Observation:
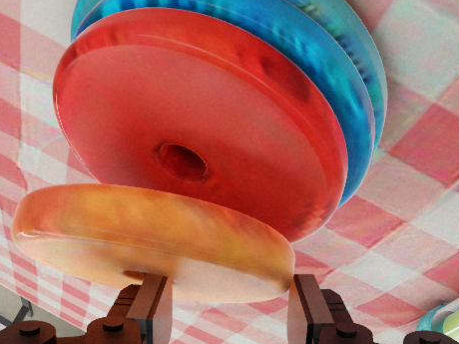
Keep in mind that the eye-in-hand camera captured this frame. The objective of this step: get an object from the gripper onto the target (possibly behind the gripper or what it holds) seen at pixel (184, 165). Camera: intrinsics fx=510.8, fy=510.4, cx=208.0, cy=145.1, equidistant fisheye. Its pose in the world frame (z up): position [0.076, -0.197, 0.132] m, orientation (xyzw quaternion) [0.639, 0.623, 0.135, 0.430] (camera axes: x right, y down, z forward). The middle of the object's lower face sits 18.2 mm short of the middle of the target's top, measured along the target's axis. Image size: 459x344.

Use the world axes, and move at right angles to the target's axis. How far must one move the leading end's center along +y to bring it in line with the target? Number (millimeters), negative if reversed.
+5.3
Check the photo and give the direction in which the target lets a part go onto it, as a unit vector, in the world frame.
[0.00, 0.00, -1.00]
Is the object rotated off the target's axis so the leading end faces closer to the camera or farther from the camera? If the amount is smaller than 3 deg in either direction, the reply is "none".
closer
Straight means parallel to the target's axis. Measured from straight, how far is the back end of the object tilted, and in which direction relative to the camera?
9.8°, away from the camera
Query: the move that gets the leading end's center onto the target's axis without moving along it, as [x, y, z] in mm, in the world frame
[-12.8, 5.3, 0.0]
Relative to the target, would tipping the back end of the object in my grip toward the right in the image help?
No
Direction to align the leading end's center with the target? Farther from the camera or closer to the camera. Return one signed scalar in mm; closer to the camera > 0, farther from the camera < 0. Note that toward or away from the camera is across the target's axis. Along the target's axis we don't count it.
+13.8
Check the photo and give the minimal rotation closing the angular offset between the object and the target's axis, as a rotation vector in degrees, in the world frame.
[10, -16, 0]
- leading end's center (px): (155, 232)
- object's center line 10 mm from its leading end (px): (150, 262)
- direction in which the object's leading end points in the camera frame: [0.14, -0.89, 0.42]
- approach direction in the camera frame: [0.36, -0.72, 0.59]
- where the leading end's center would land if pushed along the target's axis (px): (178, 188)
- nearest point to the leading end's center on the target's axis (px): (159, 211)
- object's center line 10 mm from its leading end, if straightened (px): (142, 258)
